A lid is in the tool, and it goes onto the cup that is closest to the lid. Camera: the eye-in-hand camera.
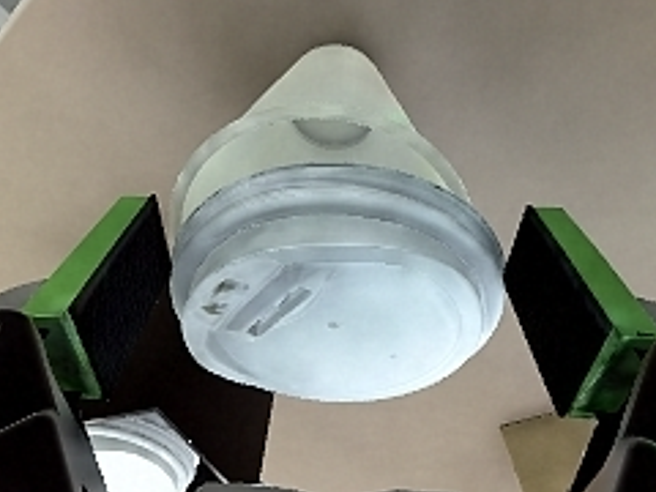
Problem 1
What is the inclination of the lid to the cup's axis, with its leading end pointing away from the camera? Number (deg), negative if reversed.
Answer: -10
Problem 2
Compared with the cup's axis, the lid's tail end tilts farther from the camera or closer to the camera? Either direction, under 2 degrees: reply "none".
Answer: farther
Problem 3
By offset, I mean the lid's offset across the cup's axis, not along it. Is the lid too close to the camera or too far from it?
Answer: Too far
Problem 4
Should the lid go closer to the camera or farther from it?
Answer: Closer
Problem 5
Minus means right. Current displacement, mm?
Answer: -5.3 mm
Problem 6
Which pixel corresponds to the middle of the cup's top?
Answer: [319, 256]
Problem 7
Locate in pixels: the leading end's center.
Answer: [334, 295]
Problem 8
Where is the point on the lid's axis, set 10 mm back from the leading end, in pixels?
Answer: [333, 325]
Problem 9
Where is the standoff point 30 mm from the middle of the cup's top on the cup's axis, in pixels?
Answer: [311, 335]
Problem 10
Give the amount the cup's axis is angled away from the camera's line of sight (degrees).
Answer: 38
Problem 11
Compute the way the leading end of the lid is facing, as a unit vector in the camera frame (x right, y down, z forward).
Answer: [0.05, -0.68, 0.73]
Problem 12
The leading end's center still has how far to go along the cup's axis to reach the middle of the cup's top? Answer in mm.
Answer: 7.6 mm
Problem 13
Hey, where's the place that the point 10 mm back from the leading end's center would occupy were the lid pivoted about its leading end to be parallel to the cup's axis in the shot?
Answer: [333, 320]
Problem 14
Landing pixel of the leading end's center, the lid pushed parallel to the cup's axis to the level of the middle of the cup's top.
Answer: [335, 278]
